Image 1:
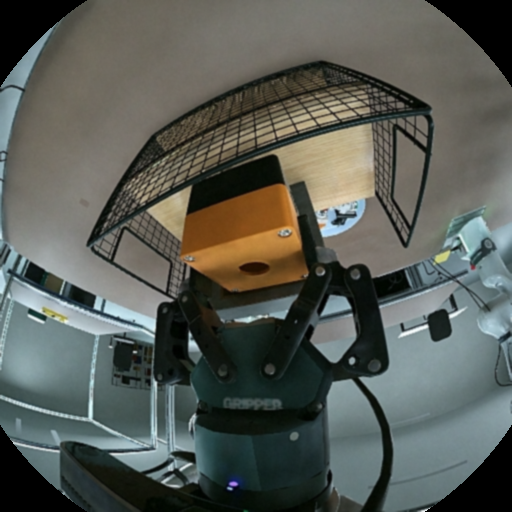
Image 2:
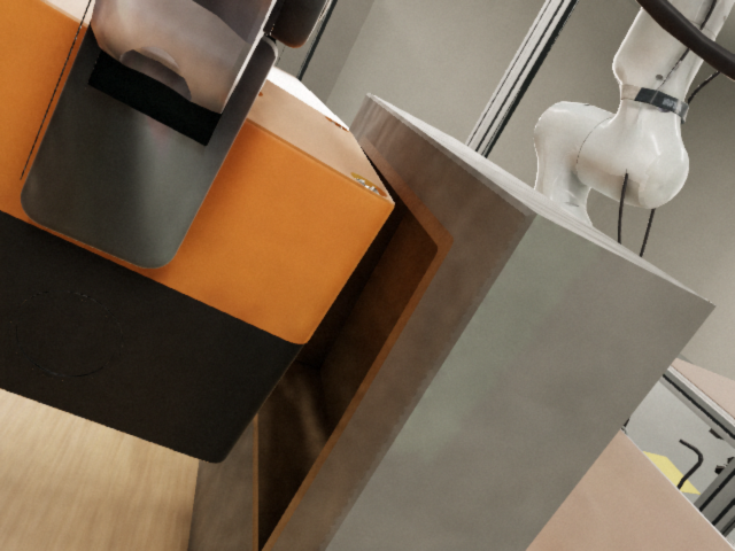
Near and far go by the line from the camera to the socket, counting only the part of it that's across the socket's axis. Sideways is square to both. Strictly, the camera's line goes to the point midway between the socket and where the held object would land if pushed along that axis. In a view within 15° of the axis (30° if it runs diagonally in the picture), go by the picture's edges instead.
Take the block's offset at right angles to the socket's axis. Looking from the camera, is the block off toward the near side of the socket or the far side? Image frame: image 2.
Far side
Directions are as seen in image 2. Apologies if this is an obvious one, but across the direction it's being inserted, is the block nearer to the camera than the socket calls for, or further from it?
further
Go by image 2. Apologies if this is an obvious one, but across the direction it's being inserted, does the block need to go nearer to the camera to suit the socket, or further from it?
nearer
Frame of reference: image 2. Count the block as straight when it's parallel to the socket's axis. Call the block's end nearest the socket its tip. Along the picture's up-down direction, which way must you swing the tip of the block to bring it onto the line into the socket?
Upward
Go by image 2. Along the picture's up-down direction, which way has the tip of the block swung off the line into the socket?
Downward
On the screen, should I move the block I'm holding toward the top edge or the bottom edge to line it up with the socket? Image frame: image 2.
bottom
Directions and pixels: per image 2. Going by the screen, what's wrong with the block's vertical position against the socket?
It's high
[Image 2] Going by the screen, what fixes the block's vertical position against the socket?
Bring it lower
